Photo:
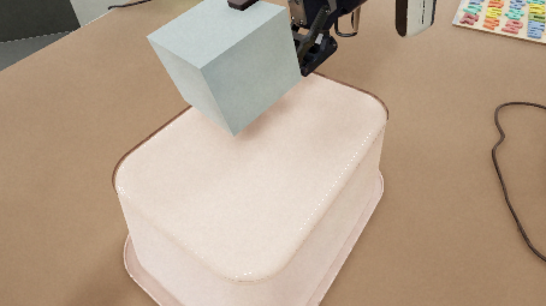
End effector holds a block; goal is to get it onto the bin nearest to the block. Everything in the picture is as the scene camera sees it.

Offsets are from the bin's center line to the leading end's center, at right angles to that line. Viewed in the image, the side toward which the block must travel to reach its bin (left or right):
Right

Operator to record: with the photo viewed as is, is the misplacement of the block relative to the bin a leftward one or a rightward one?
Leftward

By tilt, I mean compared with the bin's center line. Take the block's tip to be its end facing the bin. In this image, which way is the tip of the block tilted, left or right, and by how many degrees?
Right, 15 degrees

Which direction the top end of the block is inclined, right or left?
It is inclined to the left.

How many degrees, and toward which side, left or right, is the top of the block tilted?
15 degrees, left

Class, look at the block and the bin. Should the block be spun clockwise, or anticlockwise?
anticlockwise

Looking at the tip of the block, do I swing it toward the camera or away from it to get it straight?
Toward

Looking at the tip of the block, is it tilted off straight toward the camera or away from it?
Away

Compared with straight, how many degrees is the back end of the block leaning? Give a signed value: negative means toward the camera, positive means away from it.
-3°

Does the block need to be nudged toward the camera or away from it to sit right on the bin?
Toward it

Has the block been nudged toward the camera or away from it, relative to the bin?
Away from it

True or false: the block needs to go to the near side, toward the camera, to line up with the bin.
True
